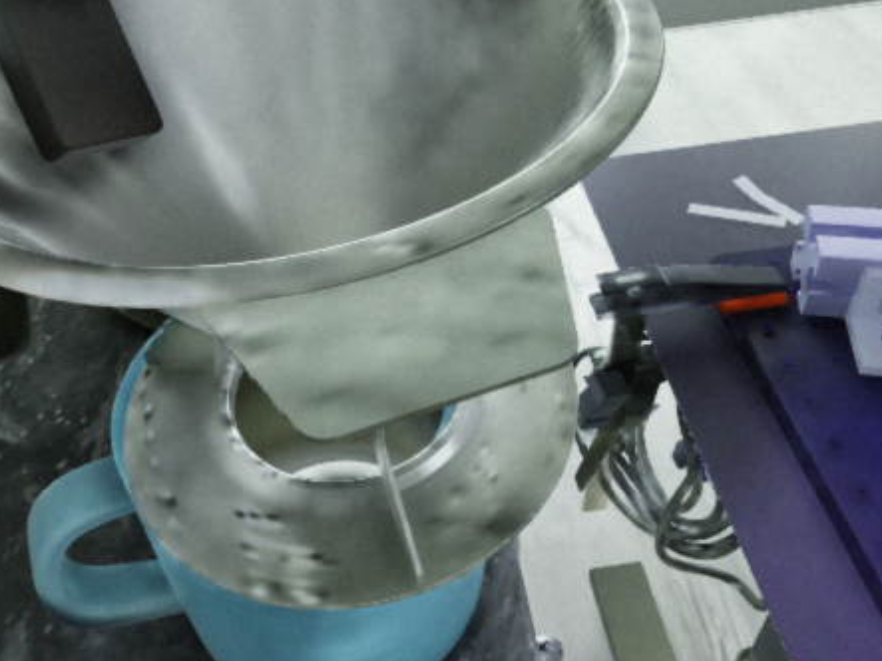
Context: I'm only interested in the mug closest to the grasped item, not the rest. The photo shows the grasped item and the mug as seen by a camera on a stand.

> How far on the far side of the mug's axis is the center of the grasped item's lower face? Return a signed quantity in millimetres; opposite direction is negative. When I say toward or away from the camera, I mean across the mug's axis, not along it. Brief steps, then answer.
Lower end at (347, 388), mug at (289, 380)
Gap along the axis ≈ 1.9 mm
Pushed straight on, it lands at (348, 393)
Its miss has a component of 27.5 px to the near side
Scale that way ≈ 3.38 px/mm
Offset = 27.5 / 3.38 = 8.1 mm
=> -8.1

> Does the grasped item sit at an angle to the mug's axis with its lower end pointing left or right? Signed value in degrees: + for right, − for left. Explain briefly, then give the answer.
Lower end at (347, 388)
50 mm back along its center line: (308, 208)
If it were straight, that would be at (310, 204)
The difference has a component of 3.3 px left
At about 5.67 px/mm, that's 3.3 / 5.67 = 0.6 mm
Its back end leans asin(0.6 / 50) = 1° that way, so its lower end points right
=> 1

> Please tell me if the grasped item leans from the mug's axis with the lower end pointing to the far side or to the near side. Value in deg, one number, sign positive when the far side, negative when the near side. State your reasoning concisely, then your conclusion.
If it were straight, the grasped item would be seen about 41° from end-on
It's seen about 40° from end-on
Its back end leans 41 - 40 = 1° to the near side, so its lower end points to the far side
=> 1

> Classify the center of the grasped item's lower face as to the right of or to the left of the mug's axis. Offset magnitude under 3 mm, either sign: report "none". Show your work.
Lower end at (347, 388), mug at (289, 380)
Gap along the axis ≈ 1.9 mm
Pushed straight on, it lands at (348, 393)
Its miss has a component of 54.2 px right
Scale that way ≈ 4.51 px/mm
Offset = 54.2 / 4.51 = 12.0 mm
=> right
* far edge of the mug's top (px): (267, 267)
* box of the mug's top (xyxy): [109, 262, 468, 545]
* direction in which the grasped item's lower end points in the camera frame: [0.12, 0.74, 0.67]
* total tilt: 1°
